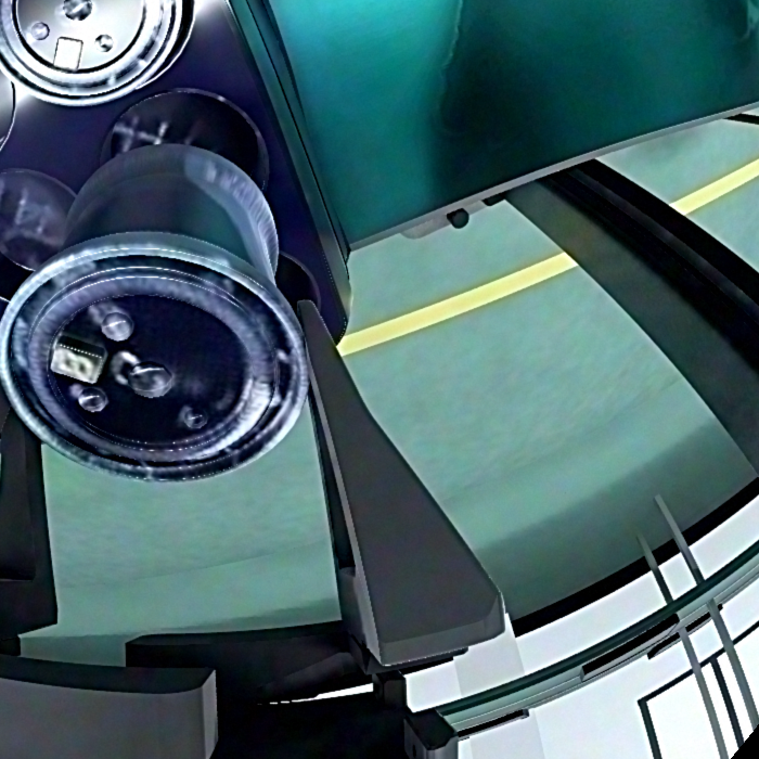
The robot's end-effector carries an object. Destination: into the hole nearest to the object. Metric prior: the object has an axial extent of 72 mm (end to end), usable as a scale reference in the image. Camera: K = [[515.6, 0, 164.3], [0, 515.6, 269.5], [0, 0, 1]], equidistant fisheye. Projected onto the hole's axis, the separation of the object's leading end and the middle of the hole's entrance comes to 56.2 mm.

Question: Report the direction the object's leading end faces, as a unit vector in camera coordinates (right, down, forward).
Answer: [0.08, -0.50, 0.86]
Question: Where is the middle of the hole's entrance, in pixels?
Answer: (181, 173)
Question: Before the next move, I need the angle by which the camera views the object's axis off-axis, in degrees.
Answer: 27
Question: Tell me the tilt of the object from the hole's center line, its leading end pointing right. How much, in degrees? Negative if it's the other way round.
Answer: 1
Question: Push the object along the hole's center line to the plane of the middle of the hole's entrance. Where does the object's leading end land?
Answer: (178, 184)
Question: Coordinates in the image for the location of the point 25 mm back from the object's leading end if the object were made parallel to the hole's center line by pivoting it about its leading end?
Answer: (166, 280)
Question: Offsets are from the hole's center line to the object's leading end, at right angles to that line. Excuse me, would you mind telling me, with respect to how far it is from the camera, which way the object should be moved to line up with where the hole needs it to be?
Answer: Nearer the camera
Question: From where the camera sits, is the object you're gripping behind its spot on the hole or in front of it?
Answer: Behind
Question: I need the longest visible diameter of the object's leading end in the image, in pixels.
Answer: 205
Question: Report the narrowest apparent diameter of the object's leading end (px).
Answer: 182
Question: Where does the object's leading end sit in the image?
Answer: (171, 242)
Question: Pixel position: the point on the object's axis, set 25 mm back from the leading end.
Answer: (165, 280)
